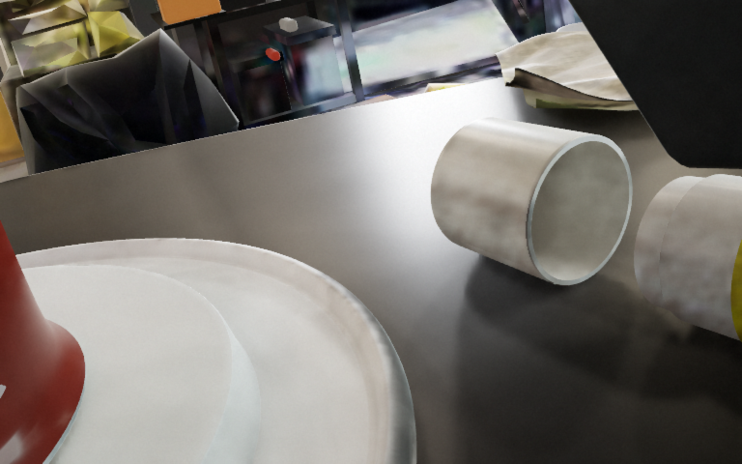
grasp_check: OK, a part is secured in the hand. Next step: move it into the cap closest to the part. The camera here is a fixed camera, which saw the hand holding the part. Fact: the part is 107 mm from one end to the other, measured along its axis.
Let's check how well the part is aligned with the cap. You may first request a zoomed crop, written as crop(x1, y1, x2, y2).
crop(432, 70, 742, 380)
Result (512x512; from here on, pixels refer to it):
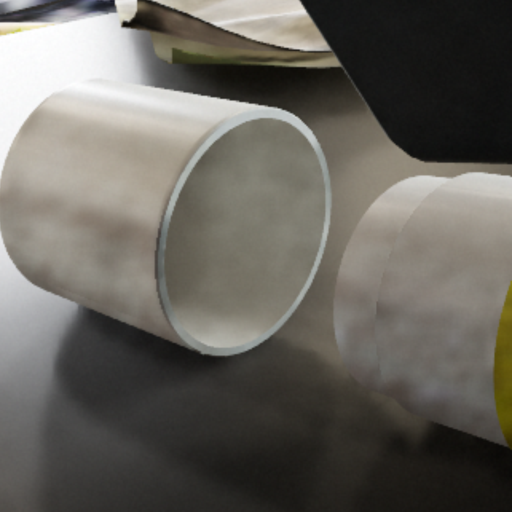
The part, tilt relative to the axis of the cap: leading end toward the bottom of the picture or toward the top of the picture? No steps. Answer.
Down
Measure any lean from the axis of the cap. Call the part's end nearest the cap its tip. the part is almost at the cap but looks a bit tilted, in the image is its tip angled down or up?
its tip is angled down.
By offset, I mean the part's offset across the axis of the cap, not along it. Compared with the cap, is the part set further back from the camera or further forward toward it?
Further back
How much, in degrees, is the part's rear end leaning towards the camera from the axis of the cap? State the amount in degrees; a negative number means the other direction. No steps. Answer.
+3.3
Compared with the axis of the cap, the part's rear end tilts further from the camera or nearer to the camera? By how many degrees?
Nearer, 3.3°
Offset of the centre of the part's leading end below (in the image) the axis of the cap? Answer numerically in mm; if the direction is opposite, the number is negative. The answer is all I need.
+1
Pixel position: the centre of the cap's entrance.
[248, 235]
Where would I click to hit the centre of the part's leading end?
[404, 285]
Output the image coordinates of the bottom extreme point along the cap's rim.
[213, 347]
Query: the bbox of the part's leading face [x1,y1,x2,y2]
[330, 175, 473, 391]
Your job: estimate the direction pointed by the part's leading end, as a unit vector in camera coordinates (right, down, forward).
[-0.53, -0.19, 0.83]
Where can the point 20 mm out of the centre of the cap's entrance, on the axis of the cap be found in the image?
[394, 276]
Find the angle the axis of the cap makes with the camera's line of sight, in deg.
51.6°
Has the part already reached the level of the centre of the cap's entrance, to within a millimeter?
No
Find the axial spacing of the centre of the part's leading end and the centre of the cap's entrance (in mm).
20 mm
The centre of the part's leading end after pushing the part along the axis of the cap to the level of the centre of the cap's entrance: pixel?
[260, 243]
